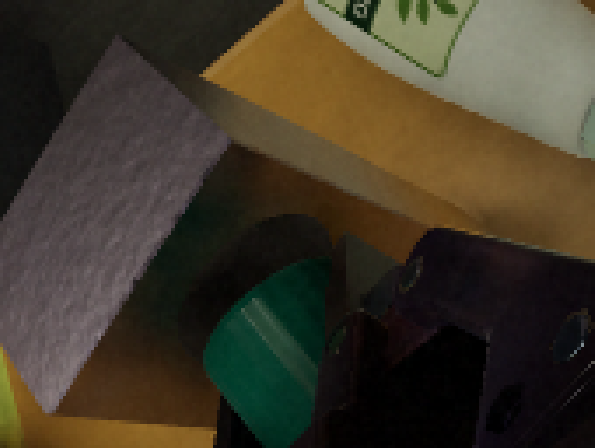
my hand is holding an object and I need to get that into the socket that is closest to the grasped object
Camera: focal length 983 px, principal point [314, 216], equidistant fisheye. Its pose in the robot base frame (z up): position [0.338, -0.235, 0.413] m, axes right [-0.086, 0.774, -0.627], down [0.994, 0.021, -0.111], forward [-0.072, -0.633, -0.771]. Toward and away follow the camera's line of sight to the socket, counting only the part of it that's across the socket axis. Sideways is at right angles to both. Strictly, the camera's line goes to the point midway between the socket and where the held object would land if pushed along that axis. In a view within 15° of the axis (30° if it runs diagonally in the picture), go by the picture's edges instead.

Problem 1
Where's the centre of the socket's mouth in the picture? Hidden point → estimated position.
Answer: [258, 291]

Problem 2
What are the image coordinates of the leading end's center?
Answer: [273, 315]

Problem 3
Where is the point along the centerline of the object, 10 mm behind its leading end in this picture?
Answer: [303, 352]

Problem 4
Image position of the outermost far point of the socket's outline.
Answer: [292, 327]

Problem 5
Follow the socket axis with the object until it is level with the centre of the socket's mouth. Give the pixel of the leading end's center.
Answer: [258, 299]

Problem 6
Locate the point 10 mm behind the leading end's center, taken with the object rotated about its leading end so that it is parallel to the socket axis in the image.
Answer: [304, 346]

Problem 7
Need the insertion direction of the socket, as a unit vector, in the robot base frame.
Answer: [-0.54, -0.84, 0.00]

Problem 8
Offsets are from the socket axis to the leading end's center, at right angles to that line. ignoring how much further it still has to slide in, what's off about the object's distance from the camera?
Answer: it's too far

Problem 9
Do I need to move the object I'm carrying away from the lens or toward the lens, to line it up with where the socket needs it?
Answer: I need to move it toward the lens.

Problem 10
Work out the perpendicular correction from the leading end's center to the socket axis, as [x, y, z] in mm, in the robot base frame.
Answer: [-1.5, 0.9, 1.3]

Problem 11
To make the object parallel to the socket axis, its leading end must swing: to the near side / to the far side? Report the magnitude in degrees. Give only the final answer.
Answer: 10° to the far side
